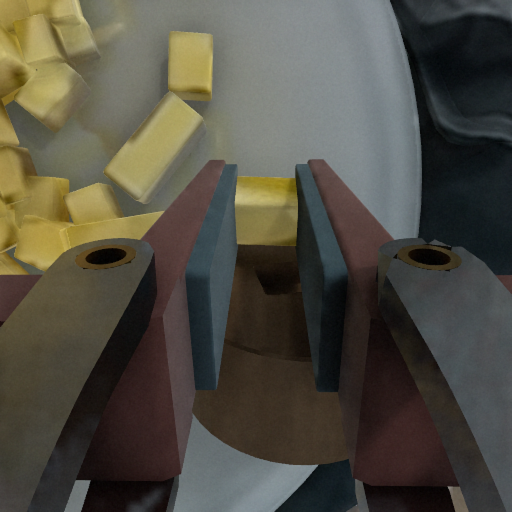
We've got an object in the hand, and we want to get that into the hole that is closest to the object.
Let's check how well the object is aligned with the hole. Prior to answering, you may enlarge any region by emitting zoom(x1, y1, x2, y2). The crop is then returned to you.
zoom(160, 120, 410, 370)
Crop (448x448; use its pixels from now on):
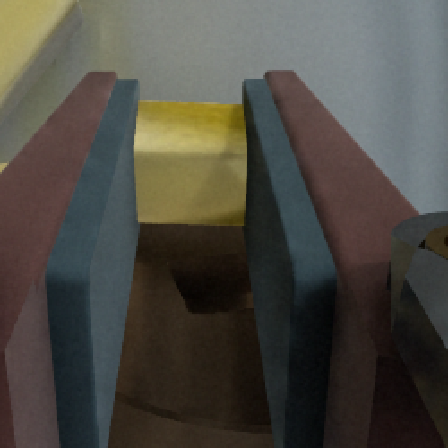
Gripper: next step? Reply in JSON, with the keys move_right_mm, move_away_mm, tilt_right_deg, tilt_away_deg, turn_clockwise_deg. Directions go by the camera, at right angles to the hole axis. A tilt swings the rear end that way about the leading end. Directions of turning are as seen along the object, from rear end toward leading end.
{"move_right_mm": 10.0, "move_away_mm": -4.7, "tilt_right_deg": -1, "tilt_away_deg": 12, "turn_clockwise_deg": -15}
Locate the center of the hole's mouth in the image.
(250, 278)
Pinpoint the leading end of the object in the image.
(182, 197)
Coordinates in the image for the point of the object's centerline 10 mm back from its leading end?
(185, 136)
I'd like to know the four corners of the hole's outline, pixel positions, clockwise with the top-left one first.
(164, 261), (300, 246), (342, 297), (191, 315)
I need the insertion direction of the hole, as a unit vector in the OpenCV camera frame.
[-0.02, 0.88, 0.47]
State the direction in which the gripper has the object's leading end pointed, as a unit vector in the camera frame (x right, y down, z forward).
[-0.03, 0.77, 0.64]
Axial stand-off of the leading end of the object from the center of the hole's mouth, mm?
10 mm
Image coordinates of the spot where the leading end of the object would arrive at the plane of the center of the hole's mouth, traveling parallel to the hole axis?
(181, 258)
